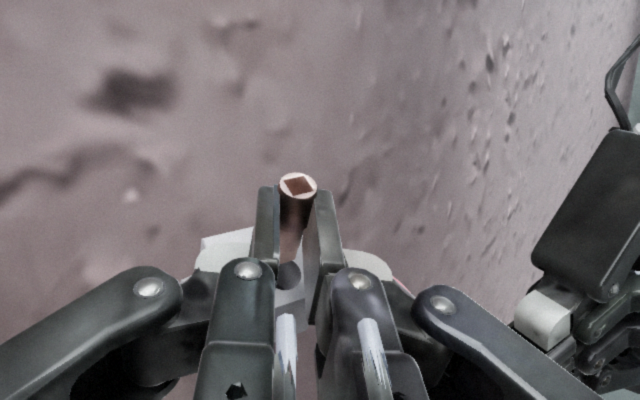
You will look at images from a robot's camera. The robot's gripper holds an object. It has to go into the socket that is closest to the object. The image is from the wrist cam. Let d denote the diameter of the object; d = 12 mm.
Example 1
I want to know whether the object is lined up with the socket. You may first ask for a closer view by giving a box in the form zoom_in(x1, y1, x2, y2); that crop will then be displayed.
zoom_in(220, 160, 370, 310)
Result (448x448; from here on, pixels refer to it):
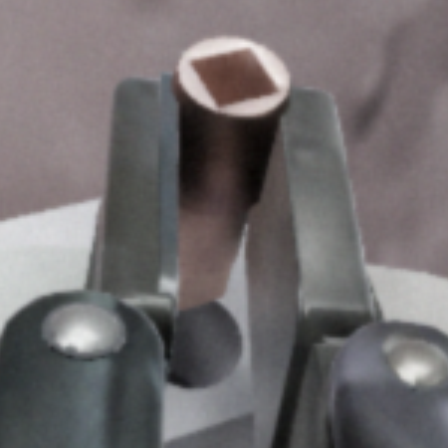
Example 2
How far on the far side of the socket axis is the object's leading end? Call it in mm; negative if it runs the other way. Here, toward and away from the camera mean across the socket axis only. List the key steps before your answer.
Leading end at x=190, y=285, socket at x=189, y=338
Gap along the axis ≈ 7.2 mm
Pushed straight in, it lands at x=178, y=316
Its miss has a component of 16.1 px to the far side
Scale that way ≈ 7.19 px/mm
Offset = 16.1 / 7.19 = 2.2 mm
Final answer: 2.2
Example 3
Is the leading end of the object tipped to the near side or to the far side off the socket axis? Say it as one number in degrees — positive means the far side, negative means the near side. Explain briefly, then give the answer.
If it were straight, the object would be seen about 34° from end-on
It's seen about 38° from end-on
Its tail end leans 38 - 34 = 4° to the far side, so its leading end points to the near side
Final answer: -4
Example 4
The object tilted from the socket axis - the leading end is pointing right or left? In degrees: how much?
6 deg right
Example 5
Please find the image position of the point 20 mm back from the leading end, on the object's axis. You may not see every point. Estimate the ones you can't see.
x=214, y=170
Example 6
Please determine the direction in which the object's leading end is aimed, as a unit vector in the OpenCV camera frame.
[-0.19, 0.70, 0.69]
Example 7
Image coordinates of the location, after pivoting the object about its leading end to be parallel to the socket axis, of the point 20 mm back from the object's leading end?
x=230, y=186
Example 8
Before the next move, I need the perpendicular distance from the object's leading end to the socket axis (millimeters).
3.2
